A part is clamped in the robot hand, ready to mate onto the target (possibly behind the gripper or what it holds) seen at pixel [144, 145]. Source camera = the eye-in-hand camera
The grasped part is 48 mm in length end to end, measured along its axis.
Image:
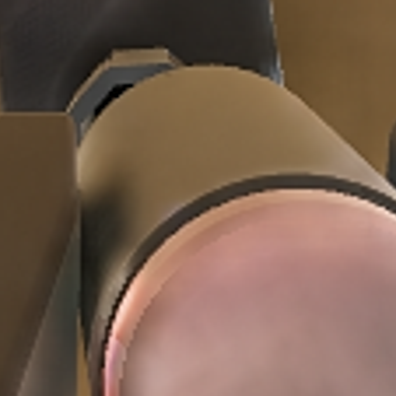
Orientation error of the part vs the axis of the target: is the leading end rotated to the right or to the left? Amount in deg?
Left, 2.7°
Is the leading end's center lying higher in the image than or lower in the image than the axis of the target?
Lower
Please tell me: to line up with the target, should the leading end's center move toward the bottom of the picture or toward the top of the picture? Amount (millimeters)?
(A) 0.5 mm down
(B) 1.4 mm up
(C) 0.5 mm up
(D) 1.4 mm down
B
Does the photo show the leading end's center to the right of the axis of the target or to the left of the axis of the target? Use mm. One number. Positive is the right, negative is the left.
+3.7
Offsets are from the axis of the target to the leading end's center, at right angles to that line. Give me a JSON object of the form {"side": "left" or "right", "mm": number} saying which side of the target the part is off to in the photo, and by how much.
{"side": "right", "mm": 3.7}
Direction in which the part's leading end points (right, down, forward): [0.00, 0.02, 1.00]
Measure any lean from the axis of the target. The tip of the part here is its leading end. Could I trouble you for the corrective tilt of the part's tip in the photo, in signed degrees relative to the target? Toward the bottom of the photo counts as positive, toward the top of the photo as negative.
+3.1°
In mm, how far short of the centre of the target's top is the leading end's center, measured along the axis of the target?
Hard to tell when looking along the axis: probably 28 to 44 mm. A look from the side would settle it.
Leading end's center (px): [207, 207]
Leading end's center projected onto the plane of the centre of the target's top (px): [193, 165]
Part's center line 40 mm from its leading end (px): [289, 365]
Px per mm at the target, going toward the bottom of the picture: 13.5
